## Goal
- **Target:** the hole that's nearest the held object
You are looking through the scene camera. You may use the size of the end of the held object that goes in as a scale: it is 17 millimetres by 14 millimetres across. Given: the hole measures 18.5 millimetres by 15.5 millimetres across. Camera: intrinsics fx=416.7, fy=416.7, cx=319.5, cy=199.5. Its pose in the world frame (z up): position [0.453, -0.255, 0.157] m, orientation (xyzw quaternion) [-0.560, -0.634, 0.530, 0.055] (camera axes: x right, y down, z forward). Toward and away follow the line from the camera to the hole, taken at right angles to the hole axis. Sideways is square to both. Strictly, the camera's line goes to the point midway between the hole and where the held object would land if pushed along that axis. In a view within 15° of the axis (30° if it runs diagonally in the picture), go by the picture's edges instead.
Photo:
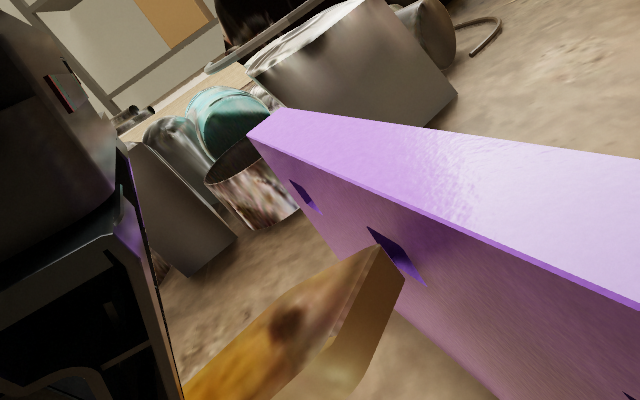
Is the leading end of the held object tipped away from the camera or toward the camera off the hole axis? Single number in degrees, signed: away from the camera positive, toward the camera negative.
-1
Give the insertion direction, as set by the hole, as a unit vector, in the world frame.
[-0.80, 0.60, 0.00]
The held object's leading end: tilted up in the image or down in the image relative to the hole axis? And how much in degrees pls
up, 2°
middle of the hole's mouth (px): [394, 254]
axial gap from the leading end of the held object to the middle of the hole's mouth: 2.6 mm
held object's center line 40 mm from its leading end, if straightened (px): [272, 367]
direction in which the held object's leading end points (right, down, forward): [0.73, -0.66, 0.15]
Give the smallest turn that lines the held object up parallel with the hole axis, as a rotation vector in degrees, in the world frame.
[-1, -2, 0]
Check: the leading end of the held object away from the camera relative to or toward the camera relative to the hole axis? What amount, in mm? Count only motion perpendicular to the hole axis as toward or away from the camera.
toward, 5.0 mm
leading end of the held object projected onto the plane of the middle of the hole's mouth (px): [399, 253]
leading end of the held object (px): [391, 259]
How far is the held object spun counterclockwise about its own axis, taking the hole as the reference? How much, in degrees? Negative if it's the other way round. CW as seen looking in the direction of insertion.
1
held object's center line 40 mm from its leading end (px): [276, 371]
